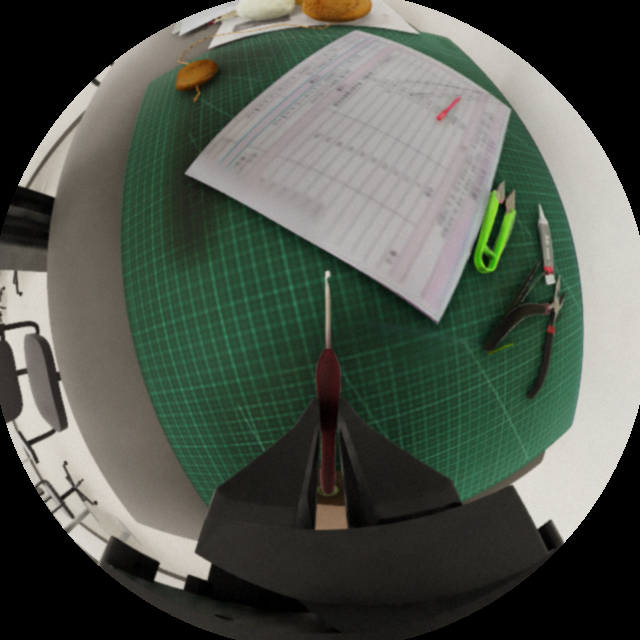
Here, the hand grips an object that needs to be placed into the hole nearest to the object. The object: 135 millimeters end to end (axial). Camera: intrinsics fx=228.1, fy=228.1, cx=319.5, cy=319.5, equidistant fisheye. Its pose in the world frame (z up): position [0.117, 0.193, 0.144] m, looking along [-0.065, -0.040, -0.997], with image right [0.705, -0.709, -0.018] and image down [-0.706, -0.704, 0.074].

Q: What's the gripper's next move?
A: Swing the object's rear end 4° away from the camera, pivoting on its leading end. Move the object 5.4 mm away from the camera. Then slide it straight in.
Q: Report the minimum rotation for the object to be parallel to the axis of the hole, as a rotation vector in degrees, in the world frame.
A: [-3, 3, -1]
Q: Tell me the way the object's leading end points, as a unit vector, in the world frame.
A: [-0.70, -0.71, -0.08]
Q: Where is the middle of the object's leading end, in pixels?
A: x=328, y=492
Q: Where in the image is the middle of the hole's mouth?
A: x=328, y=489
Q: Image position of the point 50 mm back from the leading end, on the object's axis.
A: x=328, y=436
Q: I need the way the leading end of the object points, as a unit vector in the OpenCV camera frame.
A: [0.01, 0.99, 0.15]
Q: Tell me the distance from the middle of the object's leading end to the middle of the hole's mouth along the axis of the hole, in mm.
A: 2.9 mm
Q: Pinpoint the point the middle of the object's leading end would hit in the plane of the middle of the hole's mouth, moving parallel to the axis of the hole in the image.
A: x=328, y=495
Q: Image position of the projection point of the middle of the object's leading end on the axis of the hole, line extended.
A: x=328, y=487
